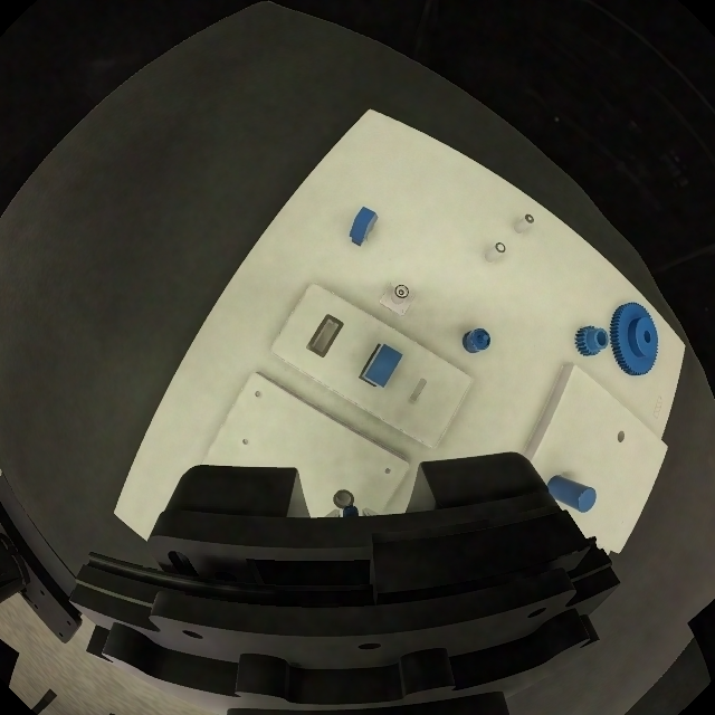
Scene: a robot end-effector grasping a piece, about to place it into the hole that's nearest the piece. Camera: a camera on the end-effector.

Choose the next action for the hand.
Tilt the piece's back end 5 degrees to the near side, pivoting on its leading end. Shift the piece 3.5 mm left and 0.6 mm to the far side. Then push it straight in.
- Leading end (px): (350, 511)
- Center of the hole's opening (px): (343, 499)
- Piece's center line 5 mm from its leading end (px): (350, 515)
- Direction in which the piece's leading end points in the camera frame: [-0.05, 0.00, 1.00]
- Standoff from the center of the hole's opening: 22.0 mm
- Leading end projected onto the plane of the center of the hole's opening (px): (349, 498)
